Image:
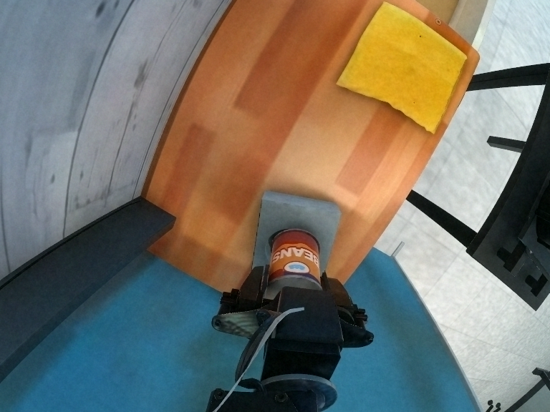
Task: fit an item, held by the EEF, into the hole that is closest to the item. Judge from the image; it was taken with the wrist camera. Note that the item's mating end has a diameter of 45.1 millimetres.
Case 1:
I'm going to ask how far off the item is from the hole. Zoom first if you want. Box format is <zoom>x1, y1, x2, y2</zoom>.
<zoom>260, 200, 380, 320</zoom>
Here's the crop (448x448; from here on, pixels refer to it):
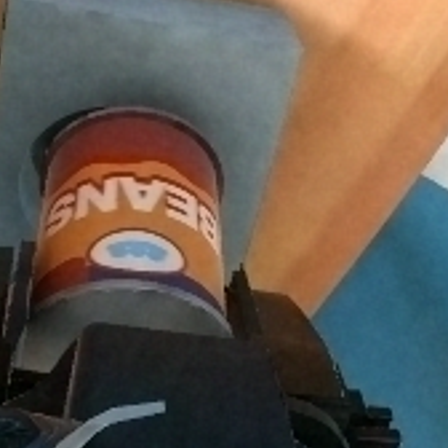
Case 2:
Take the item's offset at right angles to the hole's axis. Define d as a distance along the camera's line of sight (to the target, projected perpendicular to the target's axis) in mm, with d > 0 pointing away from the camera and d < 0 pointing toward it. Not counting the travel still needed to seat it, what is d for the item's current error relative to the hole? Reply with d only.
-5.1
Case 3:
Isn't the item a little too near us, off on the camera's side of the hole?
Yes
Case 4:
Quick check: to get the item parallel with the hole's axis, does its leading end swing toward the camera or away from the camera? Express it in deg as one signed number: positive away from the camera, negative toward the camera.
12
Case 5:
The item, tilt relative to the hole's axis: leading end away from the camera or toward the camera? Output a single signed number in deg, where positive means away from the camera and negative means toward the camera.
-12
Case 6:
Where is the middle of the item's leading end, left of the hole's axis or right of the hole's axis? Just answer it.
right
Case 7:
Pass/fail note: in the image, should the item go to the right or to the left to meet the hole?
To the left
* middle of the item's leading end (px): (131, 182)
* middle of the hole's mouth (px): (109, 190)
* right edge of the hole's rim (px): (199, 192)
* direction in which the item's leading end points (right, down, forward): [0.09, -0.50, 0.86]
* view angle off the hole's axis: 28°
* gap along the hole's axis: 4.9 mm
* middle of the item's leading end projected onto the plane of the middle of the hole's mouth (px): (131, 172)
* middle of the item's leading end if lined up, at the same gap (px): (108, 199)
